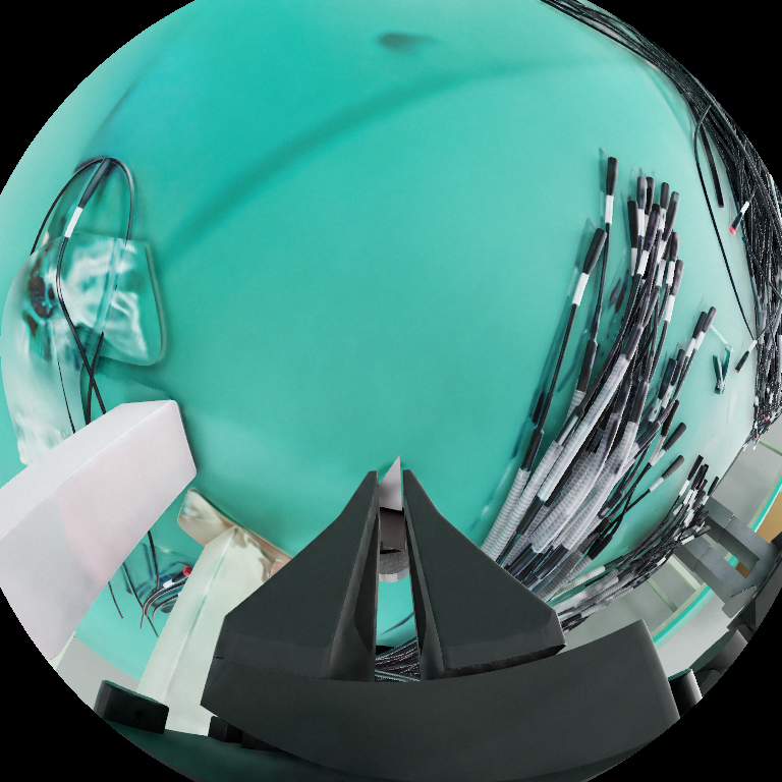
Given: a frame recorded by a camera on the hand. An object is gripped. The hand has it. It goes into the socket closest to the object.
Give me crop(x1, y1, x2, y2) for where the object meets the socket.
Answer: crop(340, 480, 450, 590)
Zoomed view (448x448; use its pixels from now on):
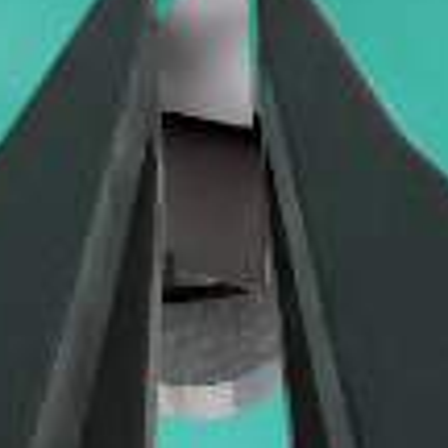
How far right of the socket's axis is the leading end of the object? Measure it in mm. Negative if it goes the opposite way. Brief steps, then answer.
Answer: Leading end at x=225, y=270, socket at x=192, y=274
Gap along the axis ≈ 0.9 mm
Pushed straight in, it lands at x=225, y=273
Its miss has a component of 33.2 px right
Scale that way ≈ 8.95 px/mm
Offset = 33.2 / 8.95 = 3.7 mm
Answer: 3.7
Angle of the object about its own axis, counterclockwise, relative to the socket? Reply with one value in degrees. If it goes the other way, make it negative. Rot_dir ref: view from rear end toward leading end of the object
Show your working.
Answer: Across its leading end, its midline runs from x=180, y=260 to x=270, y=280
Matched to the socket, that would run from x=178, y=276 to x=271, y=264
So it's rolled about 23° clockwise
Answer: -23
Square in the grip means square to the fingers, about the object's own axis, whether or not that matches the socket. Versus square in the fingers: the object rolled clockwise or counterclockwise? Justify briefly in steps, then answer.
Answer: Across its leading end, its midline runs from x=180, y=260 to x=270, y=280
Square in the fingers, that would run from x=178, y=271 to x=272, y=268
So it's rolled about 17° clockwise
Answer: clockwise
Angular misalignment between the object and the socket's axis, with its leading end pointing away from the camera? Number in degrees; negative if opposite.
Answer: -5
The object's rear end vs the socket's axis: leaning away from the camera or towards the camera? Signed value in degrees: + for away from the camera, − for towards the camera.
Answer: 5
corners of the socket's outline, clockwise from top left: x=130, y=254, x=246, y=239, x=255, y=293, x=136, y=308
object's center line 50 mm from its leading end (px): x=202, y=5
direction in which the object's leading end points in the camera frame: [0.05, 0.81, 0.58]
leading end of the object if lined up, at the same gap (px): x=191, y=271
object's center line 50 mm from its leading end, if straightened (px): x=205, y=49
